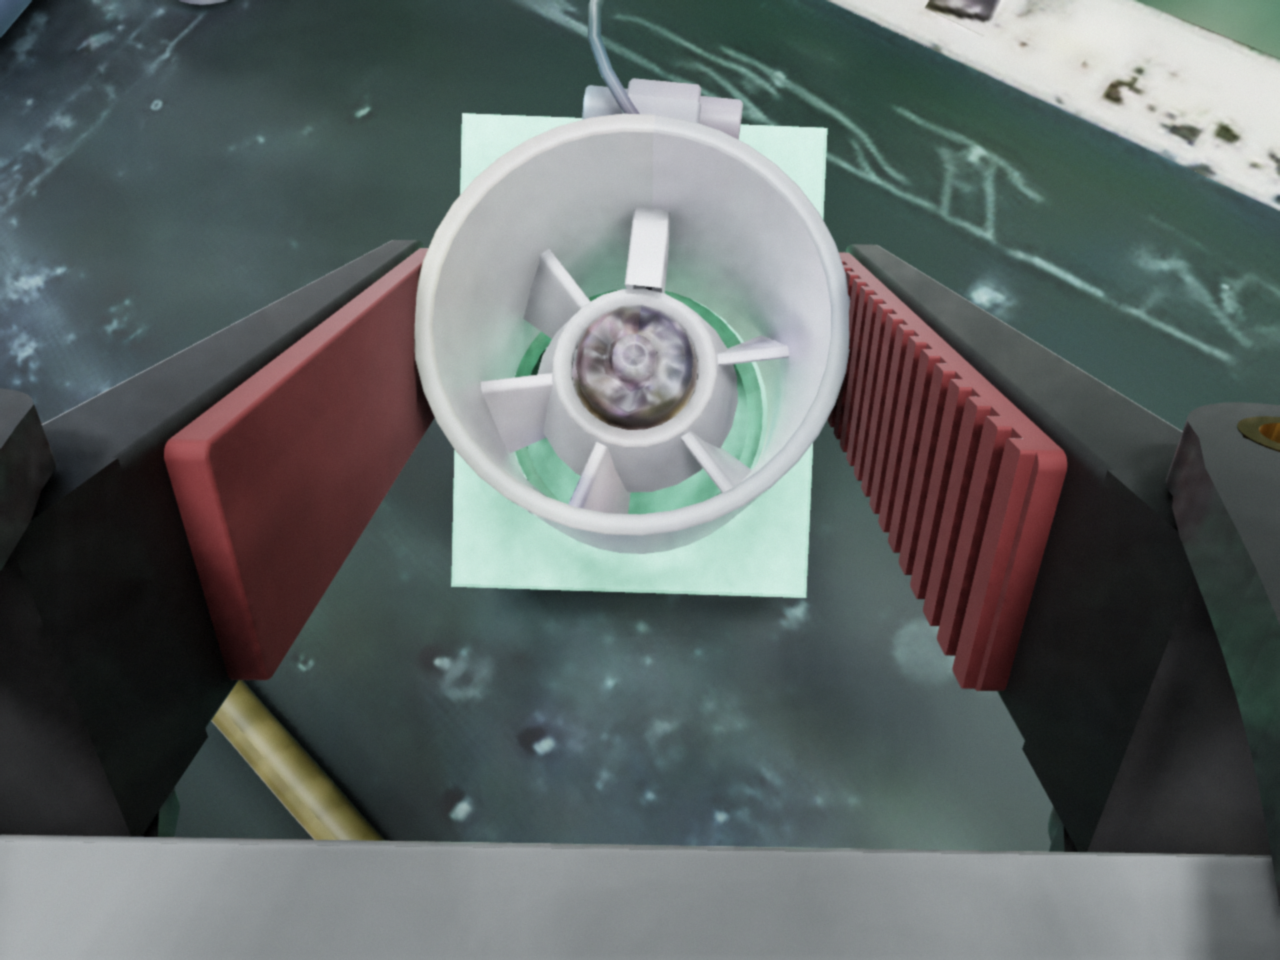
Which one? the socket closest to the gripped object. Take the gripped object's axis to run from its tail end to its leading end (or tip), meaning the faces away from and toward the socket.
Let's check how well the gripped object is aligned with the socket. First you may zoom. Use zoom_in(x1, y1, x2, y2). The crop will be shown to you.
zoom_in(320, 150, 850, 680)
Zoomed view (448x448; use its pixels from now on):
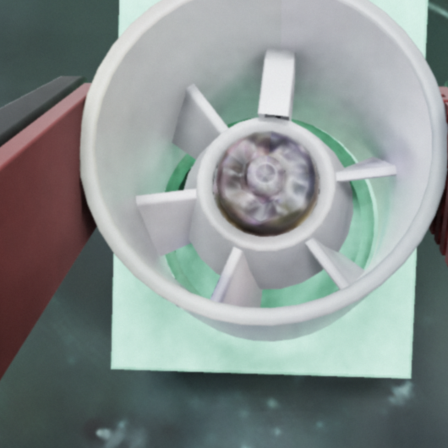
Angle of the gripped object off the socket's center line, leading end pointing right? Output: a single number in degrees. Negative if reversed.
+1
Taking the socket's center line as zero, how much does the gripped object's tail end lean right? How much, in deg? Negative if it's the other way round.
-1
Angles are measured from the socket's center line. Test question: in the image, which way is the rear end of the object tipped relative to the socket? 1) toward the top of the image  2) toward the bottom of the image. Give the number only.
1
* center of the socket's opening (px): (267, 223)
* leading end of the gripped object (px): (268, 221)
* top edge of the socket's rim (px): (267, 115)
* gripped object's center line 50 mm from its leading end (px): (264, 150)
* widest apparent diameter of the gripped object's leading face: 239 px
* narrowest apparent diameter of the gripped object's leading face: 232 px
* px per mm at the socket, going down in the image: 3.7
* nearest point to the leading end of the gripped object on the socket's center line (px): (268, 220)
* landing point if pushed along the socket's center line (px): (267, 224)
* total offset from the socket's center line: 0.3 mm
